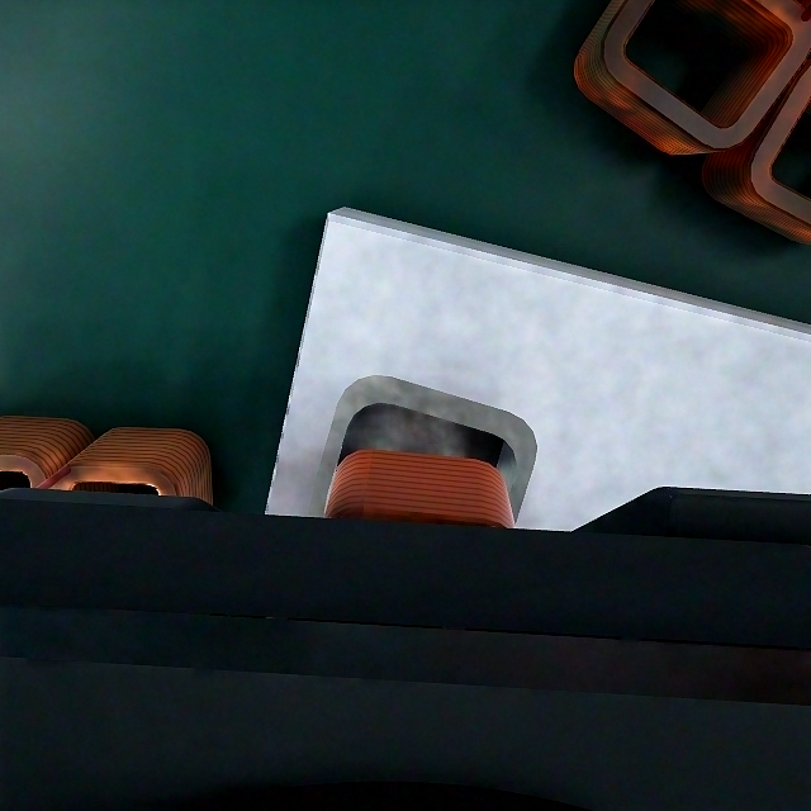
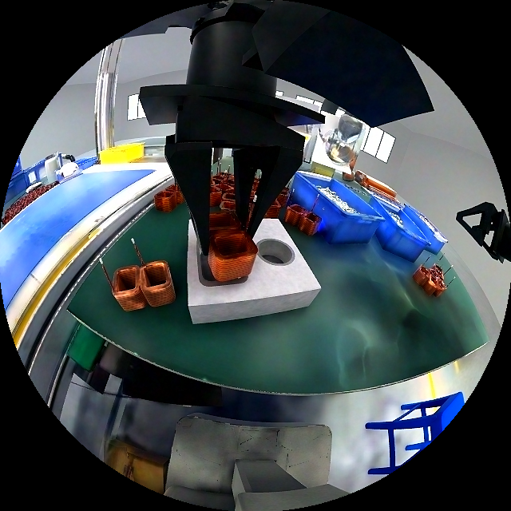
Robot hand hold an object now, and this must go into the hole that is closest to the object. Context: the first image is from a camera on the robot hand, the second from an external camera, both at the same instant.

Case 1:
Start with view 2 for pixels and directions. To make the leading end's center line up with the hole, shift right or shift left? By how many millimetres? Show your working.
Leading end at (223, 252), hole at (219, 254)
Gap along the axis ≈ 4.4 mm
Pushed straight in, it lands at (223, 256)
Its miss has a component of 4.3 px right
Scale that way ≈ 1.21 px/mm
Offset = 4.3 / 1.21 = 3.6 mm
Answer: Left, 3.6 mm

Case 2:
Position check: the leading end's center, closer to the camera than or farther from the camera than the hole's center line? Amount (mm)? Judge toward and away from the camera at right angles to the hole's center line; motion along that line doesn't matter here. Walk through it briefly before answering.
View 2: leading end at (223, 252), hole at (219, 254)
View 1: leading end at (413, 584), hole at (402, 553)
Let g be the gap along the axis, d the offset away from view 2's camera, and s the offset to the right in view 2
s ≈ 3.6 mm
In view 2 it looks 1.3 mm out along the axis: 0.74 g + 0.68 d - 0.01 s = 1.3
In view 1 it looks 5.5 mm out along the axis: 0.46 g - 0.83 d + 0.3 s = 5.5
Solving: g = 4.4 mm, d = -2.9 mm
Answer: Closer, 2.9 mm

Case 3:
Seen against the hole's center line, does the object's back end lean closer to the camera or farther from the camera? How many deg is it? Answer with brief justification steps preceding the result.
If it were straight, the object would be seen about 48° from end-on
It's seen about 45° from end-on
Its back end leans 48 - 45 = 3° closer to the camera, so its leading end points farther from the camera
Answer: Closer, 3 degrees

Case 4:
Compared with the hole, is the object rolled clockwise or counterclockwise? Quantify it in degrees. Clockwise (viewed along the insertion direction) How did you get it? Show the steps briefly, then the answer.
Across its leading end, its midline runs from (205, 256) to (240, 249)
Matched to the hole, that would run from (204, 253) to (241, 252)
So it's rolled about 11° counterclockwise
Answer: Counterclockwise, 11 degrees

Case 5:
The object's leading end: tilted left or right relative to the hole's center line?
Left
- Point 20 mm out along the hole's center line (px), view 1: (398, 611)
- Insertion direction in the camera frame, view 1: [0.03, -0.28, 0.96]
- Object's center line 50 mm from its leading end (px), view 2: (230, 196)
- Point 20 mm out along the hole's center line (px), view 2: (220, 234)
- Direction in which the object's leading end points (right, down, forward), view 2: [-0.20, 0.69, 0.70]
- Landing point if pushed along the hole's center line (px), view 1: (413, 572)

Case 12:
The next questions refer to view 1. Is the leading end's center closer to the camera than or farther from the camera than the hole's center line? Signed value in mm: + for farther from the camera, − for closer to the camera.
4.0

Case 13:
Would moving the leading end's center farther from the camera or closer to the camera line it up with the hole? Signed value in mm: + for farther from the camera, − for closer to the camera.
-4.0

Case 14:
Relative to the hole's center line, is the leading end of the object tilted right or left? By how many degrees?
0 degrees
